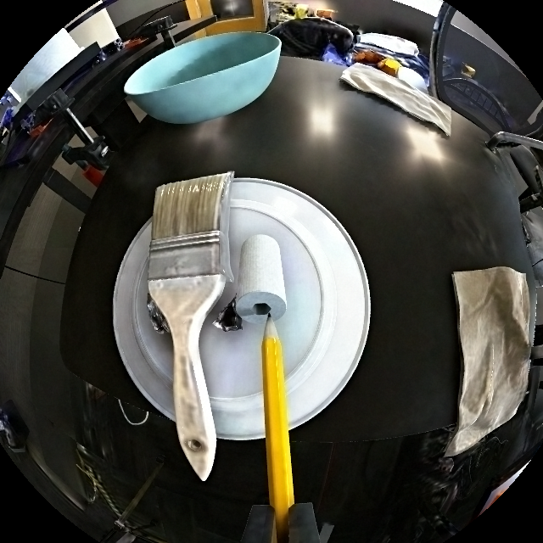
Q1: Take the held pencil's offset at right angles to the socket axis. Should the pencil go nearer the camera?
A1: Yes

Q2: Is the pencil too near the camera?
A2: No

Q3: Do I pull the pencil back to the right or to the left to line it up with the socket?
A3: left

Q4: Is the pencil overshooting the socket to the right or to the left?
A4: right

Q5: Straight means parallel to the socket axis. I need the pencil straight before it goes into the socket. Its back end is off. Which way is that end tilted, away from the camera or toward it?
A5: Away from the camera.

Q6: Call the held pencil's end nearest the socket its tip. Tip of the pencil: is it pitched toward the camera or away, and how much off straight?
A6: Toward, 5.6°
